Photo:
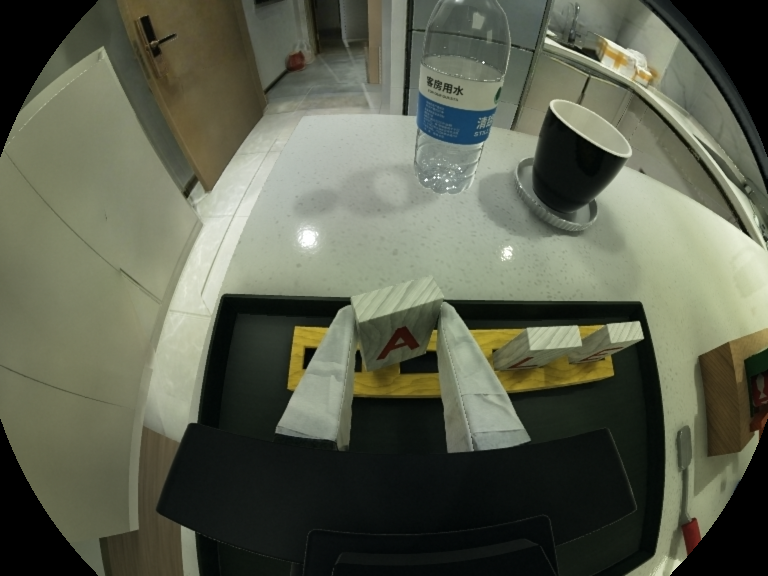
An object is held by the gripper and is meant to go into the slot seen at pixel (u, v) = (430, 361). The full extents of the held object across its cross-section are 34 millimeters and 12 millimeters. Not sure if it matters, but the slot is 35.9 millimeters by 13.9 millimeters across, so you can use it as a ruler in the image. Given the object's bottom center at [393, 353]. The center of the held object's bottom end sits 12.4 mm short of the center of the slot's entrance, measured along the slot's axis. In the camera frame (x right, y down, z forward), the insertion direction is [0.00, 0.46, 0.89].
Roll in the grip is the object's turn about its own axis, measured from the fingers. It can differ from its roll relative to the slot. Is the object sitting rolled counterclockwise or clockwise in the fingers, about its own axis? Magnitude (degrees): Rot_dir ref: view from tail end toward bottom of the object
20° counterclockwise

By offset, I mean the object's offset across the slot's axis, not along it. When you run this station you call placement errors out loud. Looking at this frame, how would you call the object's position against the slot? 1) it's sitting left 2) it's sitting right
1

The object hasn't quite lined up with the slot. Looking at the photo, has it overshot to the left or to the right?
It has overshot to the left.

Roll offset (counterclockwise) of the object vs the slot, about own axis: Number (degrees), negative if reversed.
20

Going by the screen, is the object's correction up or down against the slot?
The correction is down on the screen.

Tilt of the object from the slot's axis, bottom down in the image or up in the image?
Down

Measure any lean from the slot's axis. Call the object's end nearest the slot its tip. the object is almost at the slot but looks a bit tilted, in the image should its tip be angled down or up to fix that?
its tip should be angled up.
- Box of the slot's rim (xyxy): [399, 349, 460, 373]
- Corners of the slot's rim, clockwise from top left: [399, 350], [459, 349], [460, 372], [399, 373]
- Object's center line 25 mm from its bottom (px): [394, 333]
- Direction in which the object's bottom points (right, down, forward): [0.00, 0.58, 0.81]
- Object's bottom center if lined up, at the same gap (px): [433, 357]
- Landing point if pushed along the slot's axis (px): [392, 358]
